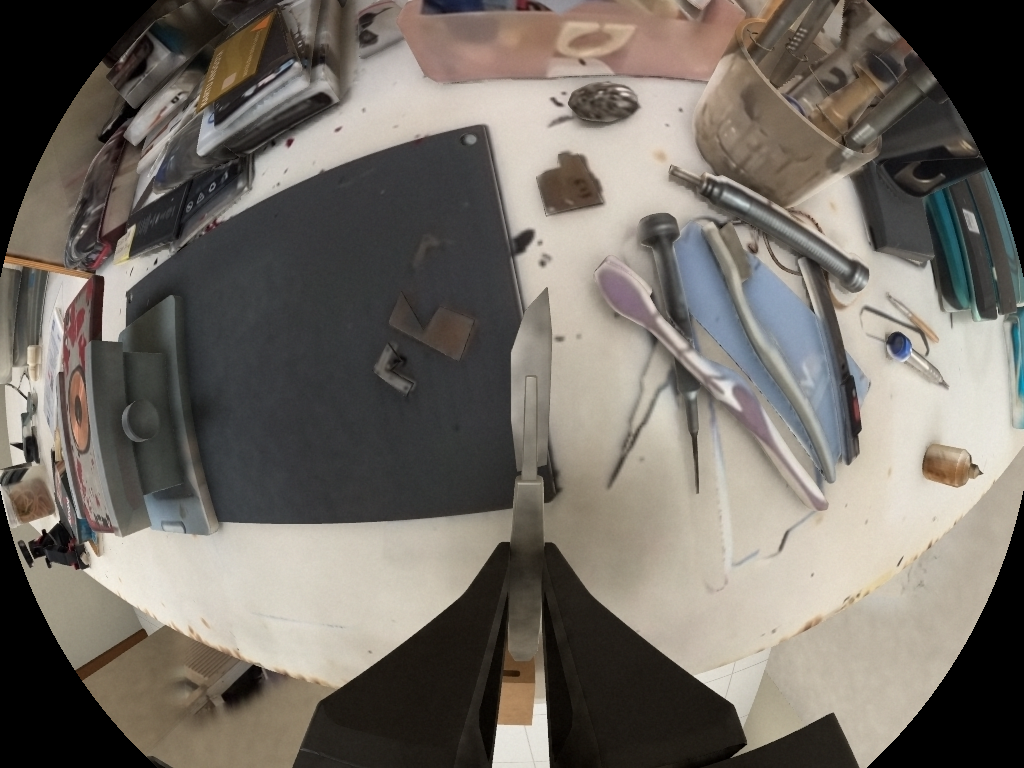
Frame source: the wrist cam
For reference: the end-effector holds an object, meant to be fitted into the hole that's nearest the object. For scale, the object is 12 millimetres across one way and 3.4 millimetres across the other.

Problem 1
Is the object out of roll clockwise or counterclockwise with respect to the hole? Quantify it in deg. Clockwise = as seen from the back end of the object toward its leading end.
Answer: 1° counterclockwise
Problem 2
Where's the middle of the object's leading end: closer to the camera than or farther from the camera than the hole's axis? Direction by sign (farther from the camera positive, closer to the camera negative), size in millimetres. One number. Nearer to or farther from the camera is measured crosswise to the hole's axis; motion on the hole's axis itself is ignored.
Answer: -0.5
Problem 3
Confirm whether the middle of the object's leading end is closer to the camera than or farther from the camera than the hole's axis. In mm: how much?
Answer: 0.5 mm closer
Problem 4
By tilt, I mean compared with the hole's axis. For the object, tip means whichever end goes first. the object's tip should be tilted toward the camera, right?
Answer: yes
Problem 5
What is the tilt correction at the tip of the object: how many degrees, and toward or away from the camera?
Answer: 19° toward the camera
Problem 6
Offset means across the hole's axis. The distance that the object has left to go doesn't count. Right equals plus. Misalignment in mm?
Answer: 7.2 mm
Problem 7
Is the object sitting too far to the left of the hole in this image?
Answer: No
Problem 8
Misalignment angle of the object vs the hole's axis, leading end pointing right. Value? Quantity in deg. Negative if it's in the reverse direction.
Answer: 1
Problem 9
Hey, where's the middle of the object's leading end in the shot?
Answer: (522, 658)
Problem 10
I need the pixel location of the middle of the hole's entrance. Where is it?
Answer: (505, 673)
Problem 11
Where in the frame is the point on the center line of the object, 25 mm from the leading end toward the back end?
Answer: (523, 632)
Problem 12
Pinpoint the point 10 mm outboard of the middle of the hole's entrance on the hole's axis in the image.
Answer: (505, 658)
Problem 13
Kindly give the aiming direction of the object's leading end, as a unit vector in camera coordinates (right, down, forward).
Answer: [0.00, 0.94, 0.35]
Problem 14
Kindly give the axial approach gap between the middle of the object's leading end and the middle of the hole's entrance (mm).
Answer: 10.7
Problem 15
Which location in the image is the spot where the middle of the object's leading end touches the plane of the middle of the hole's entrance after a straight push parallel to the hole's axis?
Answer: (521, 674)
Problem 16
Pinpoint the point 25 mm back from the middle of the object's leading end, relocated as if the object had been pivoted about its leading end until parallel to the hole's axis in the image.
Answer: (524, 617)
